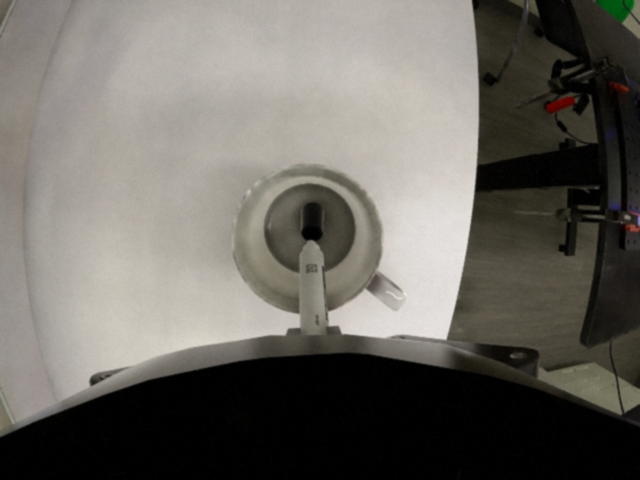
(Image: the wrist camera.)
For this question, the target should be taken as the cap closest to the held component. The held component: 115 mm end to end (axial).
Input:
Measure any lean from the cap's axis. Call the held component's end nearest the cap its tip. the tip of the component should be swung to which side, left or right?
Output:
right
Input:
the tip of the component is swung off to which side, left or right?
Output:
left
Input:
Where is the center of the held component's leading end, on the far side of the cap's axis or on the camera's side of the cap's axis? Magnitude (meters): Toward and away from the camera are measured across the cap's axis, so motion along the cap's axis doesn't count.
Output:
camera's side, 0.0003 m
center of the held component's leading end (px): [311, 238]
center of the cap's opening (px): [312, 233]
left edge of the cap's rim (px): [303, 233]
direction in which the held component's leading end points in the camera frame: [-0.05, -0.64, 0.77]
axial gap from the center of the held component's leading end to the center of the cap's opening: 0.0064 m
